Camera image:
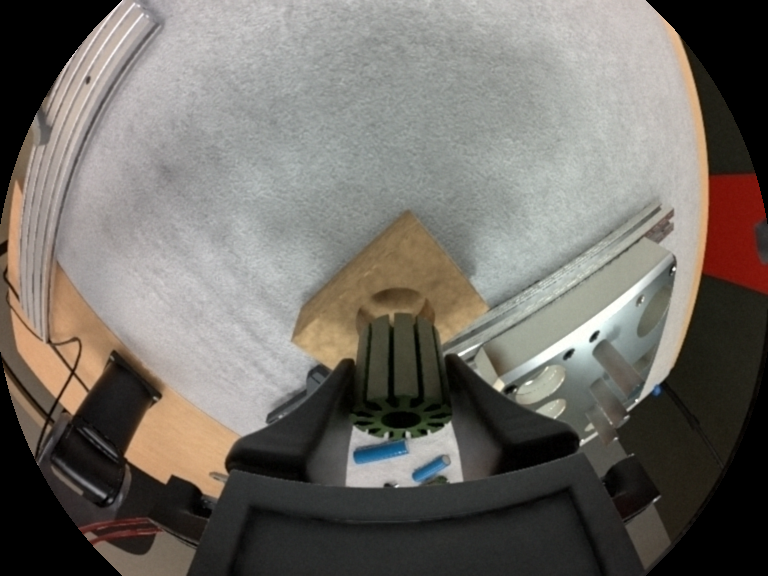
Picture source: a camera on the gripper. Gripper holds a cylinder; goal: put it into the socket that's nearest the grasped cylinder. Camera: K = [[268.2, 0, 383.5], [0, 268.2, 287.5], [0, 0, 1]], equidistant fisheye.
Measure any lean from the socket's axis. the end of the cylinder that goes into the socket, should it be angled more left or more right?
left
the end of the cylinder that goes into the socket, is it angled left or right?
right
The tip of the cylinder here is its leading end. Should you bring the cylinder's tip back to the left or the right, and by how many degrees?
The left, 7°
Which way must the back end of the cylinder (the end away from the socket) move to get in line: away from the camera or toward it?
Toward it
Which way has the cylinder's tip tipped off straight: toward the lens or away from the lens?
Toward the lens, by 5°.
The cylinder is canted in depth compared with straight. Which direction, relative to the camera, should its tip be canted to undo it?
Away from the camera
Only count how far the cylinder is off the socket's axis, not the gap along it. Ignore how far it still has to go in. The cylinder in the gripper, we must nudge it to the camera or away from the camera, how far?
Away from the camera, 1.9 mm.
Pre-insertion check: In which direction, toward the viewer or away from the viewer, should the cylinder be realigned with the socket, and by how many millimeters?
Away from the viewer, 1.9 mm
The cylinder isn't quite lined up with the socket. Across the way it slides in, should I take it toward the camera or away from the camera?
away
